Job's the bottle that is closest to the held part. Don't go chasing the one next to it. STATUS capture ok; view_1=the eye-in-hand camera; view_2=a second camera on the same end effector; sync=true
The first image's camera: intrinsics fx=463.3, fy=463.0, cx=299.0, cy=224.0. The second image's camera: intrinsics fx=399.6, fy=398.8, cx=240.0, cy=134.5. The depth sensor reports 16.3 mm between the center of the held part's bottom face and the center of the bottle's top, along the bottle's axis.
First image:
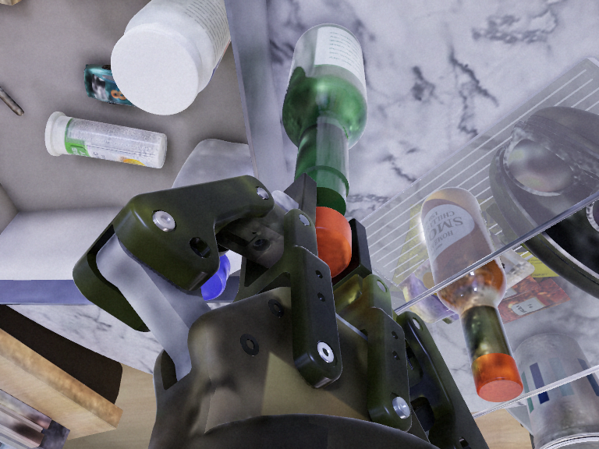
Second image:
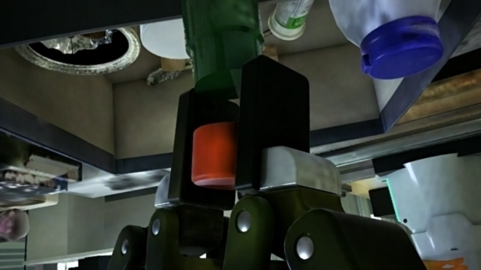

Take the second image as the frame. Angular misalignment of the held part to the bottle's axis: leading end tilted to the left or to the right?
right
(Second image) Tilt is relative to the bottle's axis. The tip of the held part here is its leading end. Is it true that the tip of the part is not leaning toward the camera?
No
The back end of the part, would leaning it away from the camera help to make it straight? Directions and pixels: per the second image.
No
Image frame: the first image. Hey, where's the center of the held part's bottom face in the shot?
(319, 233)
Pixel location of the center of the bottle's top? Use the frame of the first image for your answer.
(320, 208)
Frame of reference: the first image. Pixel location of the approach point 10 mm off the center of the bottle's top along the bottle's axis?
(319, 222)
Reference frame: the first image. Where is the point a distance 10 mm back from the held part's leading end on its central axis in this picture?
(318, 247)
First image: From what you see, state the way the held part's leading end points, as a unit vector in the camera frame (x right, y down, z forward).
[0.09, -0.54, 0.84]
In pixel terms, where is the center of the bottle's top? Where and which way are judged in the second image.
(230, 85)
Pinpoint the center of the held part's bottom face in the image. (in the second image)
(236, 134)
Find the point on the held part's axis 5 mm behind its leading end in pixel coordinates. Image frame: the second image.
(236, 150)
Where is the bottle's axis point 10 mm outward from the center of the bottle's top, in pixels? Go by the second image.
(233, 115)
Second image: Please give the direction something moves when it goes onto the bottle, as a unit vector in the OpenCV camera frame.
[-0.12, -0.95, 0.30]
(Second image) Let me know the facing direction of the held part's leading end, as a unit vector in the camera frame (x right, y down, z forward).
[0.02, -0.96, 0.27]
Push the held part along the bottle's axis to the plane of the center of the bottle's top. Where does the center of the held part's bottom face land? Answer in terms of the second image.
(230, 85)
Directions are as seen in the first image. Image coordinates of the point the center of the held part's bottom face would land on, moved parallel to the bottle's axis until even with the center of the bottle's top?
(320, 208)
